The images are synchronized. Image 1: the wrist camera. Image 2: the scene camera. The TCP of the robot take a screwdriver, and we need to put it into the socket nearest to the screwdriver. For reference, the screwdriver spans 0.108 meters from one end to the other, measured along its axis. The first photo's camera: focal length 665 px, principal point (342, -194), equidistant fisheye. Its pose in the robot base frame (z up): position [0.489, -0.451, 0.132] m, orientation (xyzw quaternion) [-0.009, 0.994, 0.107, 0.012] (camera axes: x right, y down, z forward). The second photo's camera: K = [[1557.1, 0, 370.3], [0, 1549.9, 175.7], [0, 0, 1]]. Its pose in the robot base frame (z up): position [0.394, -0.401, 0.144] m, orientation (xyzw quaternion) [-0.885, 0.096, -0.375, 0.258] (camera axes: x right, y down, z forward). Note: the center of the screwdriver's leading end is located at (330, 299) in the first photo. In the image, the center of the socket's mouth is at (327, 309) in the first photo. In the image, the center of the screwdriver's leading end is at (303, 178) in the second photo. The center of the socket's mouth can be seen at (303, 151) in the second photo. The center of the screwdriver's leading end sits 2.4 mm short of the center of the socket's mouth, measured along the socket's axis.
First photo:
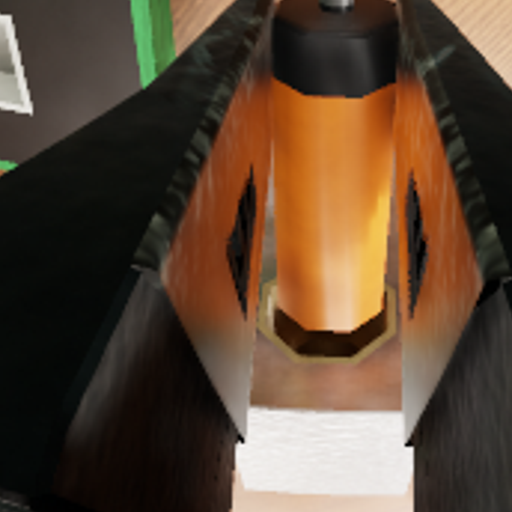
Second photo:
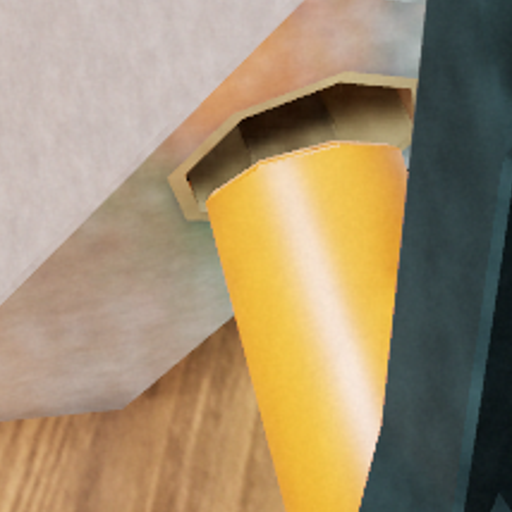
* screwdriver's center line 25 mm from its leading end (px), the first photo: (332, 199)
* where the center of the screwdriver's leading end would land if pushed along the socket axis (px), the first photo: (330, 306)
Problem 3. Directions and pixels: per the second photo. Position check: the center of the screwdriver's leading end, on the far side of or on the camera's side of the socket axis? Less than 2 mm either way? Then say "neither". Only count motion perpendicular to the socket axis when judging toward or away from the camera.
neither
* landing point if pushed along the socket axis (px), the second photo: (294, 156)
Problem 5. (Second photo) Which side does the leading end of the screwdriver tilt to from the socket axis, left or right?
right
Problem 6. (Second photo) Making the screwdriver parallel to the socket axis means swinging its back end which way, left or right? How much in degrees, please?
6° right
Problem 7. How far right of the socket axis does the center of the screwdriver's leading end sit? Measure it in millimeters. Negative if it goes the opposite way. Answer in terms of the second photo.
-1.0
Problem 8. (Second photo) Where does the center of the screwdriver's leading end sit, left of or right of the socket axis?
left
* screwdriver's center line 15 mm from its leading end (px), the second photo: (347, 332)
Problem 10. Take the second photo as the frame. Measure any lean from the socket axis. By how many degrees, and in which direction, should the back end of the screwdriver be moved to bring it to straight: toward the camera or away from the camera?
5°, toward the camera
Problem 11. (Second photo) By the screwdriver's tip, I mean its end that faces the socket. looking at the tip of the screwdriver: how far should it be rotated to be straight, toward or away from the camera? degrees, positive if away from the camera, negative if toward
+5°
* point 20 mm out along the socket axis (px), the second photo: (383, 344)
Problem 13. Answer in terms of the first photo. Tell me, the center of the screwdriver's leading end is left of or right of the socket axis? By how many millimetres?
0.5 mm right
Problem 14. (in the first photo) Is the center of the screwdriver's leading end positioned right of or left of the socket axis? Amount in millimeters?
0.5 mm right
